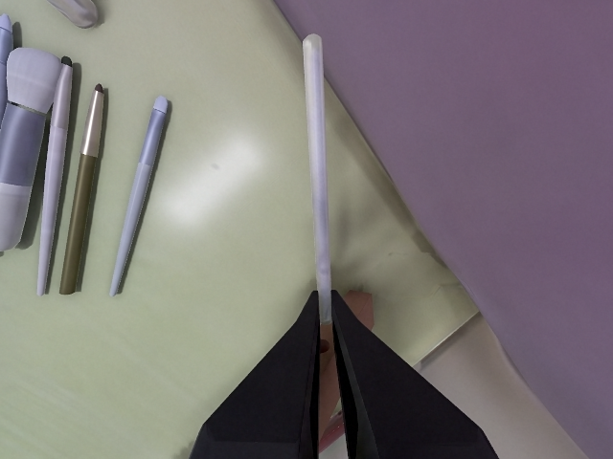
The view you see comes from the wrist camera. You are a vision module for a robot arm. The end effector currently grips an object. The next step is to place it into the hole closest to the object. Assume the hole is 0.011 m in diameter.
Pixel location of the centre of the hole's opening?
(320, 345)
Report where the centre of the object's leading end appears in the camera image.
(325, 321)
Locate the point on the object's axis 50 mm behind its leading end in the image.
(321, 238)
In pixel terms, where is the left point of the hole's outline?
(310, 346)
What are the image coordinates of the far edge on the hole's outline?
(319, 339)
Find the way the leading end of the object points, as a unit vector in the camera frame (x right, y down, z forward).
[0.07, 0.95, 0.29]
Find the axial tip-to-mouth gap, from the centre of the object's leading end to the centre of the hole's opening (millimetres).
15.4 mm
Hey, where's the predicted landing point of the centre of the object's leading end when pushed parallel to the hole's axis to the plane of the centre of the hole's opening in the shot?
(328, 345)
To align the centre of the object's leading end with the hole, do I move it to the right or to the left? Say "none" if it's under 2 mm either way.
Left
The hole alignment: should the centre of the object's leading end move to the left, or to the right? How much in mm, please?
Left, 4.7 mm
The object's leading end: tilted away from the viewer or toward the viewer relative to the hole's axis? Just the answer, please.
Away
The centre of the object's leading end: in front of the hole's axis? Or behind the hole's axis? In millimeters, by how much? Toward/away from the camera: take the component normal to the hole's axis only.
In front, 0.6 mm
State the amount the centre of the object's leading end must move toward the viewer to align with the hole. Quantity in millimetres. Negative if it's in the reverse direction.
-0.6
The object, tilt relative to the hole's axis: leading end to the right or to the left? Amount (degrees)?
Left, 3°
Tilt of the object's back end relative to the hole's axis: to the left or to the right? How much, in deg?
Right, 3°
